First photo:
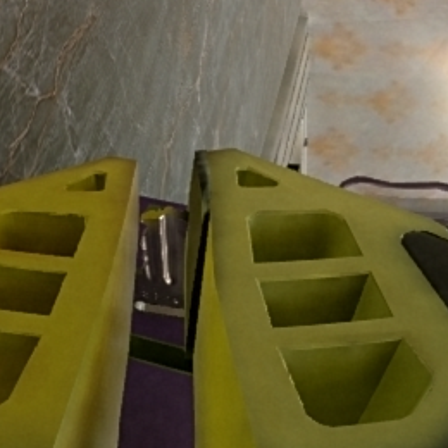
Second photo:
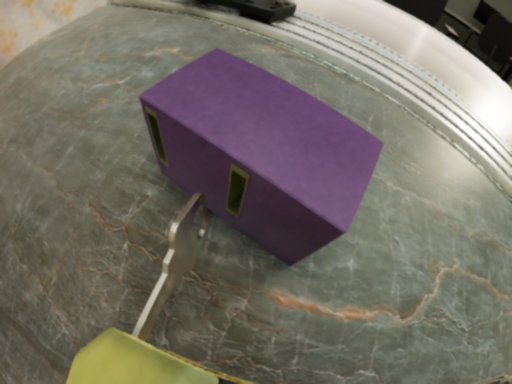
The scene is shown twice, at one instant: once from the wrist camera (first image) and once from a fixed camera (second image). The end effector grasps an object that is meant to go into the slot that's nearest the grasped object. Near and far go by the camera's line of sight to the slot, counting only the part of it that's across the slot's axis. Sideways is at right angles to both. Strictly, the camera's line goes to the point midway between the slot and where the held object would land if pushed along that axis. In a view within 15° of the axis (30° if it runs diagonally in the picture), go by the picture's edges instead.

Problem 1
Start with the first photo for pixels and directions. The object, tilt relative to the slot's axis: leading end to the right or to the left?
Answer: Left

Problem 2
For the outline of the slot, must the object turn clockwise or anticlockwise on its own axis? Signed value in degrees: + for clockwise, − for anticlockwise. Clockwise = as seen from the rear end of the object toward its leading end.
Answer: 11

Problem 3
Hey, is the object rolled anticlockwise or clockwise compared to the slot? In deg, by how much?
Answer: Anticlockwise, 11°

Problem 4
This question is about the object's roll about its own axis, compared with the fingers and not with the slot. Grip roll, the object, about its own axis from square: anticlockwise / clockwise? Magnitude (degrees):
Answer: Clockwise, 9°

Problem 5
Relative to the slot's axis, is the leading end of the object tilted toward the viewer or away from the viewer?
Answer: Away

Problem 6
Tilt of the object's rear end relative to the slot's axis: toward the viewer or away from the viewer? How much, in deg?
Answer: Toward, 19°
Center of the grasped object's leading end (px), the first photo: [170, 314]
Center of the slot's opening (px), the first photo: [147, 350]
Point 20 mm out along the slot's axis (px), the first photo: [132, 298]
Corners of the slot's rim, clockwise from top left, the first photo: [93, 324], [214, 356], [205, 376], [83, 341]
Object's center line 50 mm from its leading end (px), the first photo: [167, 214]
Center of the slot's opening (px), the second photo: [235, 195]
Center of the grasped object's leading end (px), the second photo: [205, 209]
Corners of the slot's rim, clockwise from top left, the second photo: [232, 169], [246, 179], [237, 214], [227, 207]
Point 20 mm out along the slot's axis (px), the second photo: [199, 238]
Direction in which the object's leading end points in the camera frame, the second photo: [0.29, -0.70, 0.65]
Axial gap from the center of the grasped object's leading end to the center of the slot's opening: 12.5 mm
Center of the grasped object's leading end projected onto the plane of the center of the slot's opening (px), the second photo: [229, 182]
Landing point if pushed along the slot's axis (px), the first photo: [177, 345]

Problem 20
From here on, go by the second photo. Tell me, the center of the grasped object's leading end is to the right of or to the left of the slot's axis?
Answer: Left

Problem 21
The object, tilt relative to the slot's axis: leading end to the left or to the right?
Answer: Left
